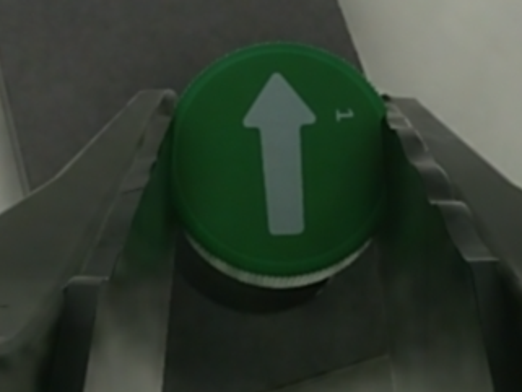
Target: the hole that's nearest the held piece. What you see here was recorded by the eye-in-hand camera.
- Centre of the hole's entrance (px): [257, 211]
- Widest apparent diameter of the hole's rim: 200 px
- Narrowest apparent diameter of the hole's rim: 190 px
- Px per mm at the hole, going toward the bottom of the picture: 6.2
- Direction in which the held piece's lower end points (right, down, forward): [-0.01, 0.32, 0.95]
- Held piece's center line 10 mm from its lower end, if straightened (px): [295, 149]
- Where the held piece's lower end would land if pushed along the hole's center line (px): [240, 226]
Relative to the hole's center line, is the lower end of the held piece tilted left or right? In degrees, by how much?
11° right
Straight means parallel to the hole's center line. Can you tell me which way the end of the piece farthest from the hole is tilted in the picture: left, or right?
Left
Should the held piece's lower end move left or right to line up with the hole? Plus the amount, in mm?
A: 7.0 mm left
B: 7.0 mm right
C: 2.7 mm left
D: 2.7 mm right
D
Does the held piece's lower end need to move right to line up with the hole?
Yes
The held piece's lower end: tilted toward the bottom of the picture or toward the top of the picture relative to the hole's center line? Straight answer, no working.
Up
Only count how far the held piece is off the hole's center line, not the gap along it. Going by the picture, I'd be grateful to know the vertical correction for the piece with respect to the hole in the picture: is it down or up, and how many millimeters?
Up, 2.5 mm
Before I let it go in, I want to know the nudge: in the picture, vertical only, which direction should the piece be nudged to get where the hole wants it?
Up
